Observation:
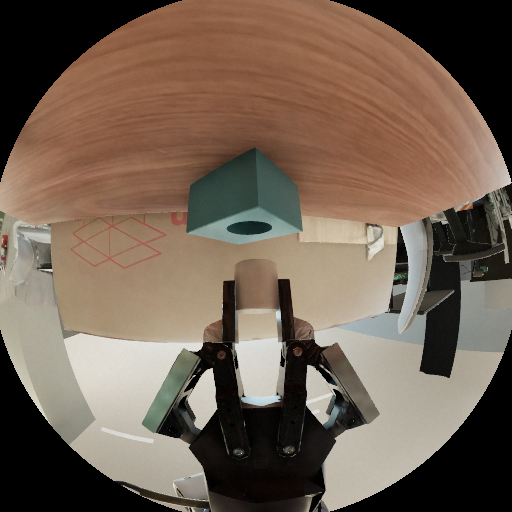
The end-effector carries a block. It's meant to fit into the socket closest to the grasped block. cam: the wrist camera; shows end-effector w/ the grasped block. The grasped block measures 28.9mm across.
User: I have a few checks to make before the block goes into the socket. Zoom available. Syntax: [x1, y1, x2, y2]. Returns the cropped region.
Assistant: [200, 200, 330, 330]
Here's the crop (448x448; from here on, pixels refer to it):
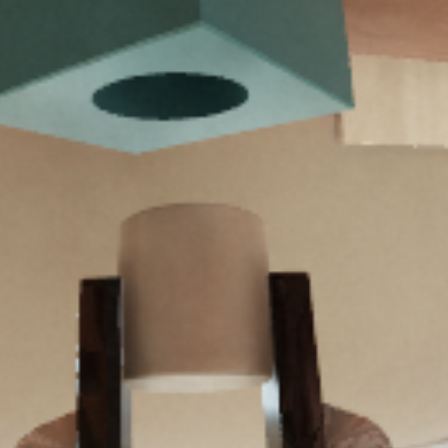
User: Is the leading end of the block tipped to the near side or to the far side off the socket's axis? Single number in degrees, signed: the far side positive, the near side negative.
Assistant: 15
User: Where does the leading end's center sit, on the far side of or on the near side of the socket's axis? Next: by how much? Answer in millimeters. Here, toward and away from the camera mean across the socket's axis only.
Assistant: Unclear from this view: somewhere between 5 mm to the near side and 5 mm to the far side. A closer look or another angle would help.
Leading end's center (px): (192, 230)
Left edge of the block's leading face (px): (117, 232)
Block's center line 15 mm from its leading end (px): (194, 306)
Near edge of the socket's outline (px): (168, 72)
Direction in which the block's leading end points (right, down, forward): [-0.03, -0.92, 0.40]
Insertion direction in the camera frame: [-0.04, -0.99, 0.15]
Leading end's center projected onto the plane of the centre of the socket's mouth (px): (187, 104)
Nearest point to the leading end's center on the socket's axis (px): (174, 228)
